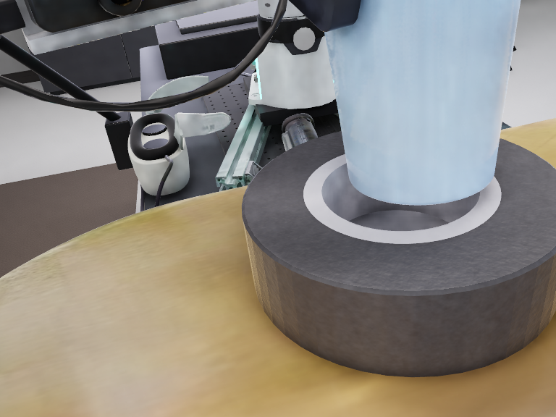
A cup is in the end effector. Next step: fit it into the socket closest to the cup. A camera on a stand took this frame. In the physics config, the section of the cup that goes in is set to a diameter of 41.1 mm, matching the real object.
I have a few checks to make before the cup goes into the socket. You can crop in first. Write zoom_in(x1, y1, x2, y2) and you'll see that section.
zoom_in(236, 0, 556, 320)
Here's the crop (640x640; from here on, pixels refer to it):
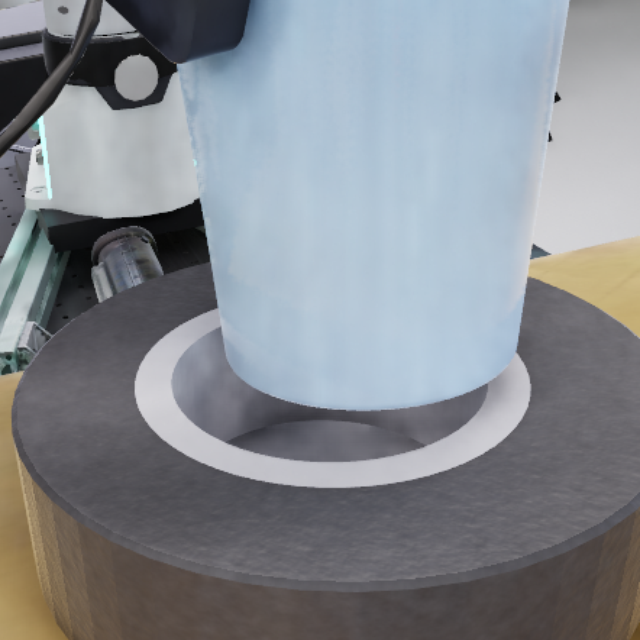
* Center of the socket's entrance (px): (324, 374)
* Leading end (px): (366, 348)
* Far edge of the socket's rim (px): (327, 304)
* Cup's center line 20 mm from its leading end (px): (364, 206)
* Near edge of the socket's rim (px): (319, 462)
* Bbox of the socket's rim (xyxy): [171, 305, 488, 462]
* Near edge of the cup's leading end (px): (367, 415)
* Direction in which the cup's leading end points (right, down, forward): [0.13, 0.88, 0.46]
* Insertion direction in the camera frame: [0.11, 0.84, 0.53]
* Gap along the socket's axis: 2 mm
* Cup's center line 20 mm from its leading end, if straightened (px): (370, 210)

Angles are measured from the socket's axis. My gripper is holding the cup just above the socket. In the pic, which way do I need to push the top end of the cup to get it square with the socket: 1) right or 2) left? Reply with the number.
1

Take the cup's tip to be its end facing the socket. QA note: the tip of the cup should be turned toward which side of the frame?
Left

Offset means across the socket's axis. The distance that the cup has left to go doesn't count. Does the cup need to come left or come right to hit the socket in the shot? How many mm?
Left, 5 mm

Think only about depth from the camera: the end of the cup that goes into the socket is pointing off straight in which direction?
Toward the camera

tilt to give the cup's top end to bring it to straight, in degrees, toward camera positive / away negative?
+4°

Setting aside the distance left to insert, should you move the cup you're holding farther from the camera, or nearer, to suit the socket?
Nearer
